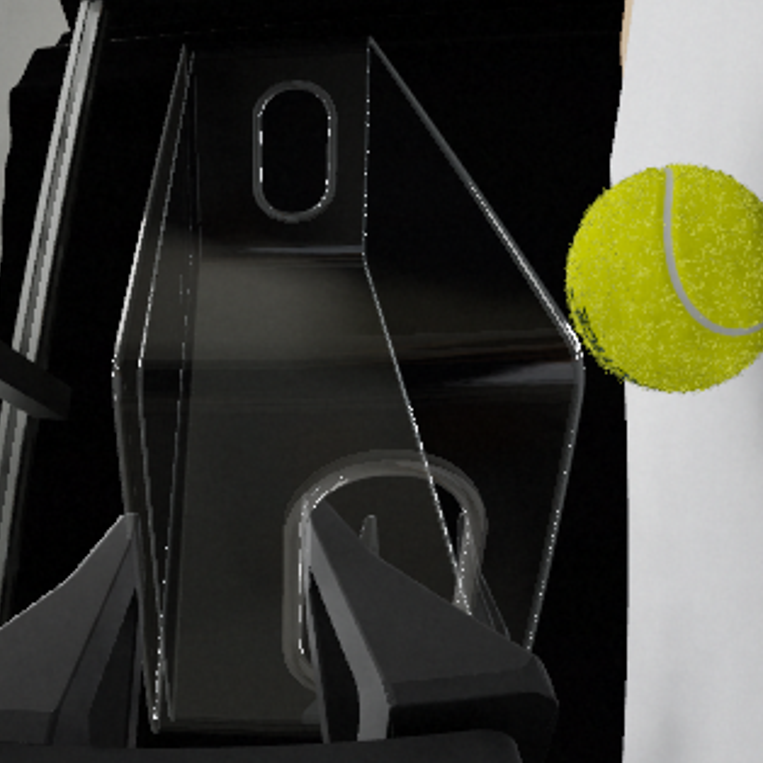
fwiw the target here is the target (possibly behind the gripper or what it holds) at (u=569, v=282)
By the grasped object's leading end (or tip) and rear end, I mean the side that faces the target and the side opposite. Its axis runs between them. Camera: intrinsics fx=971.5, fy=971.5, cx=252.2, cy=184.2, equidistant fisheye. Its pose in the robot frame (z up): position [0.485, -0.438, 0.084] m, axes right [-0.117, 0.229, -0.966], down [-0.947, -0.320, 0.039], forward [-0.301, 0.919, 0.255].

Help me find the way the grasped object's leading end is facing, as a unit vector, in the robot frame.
[-0.10, 0.25, -0.96]
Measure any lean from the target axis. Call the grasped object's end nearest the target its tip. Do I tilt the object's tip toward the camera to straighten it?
Yes.
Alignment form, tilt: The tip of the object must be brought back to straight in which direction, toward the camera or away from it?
The tip must be brought back 16° toward the camera.
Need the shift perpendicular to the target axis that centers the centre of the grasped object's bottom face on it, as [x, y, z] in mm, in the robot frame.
[-2.6, 3.5, 0.0]
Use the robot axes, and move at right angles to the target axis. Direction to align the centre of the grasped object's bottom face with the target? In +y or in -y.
+y
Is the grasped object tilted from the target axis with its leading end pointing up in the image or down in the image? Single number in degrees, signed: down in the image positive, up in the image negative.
-1
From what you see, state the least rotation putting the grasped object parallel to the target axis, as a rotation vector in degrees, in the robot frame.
[-15, -6, 0]
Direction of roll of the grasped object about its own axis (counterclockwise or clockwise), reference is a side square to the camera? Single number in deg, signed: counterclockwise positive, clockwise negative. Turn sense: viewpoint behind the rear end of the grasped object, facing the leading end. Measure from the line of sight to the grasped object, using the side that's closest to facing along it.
-26
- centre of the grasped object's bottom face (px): (424, 283)
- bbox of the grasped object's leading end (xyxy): [363, 31, 592, 750]
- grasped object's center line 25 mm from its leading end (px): (338, 285)
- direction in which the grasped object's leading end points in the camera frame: [1.00, -0.02, 0.02]
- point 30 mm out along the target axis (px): (467, 285)
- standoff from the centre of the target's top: 42.2 mm
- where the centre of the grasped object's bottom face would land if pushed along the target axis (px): (570, 279)
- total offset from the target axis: 4.3 mm
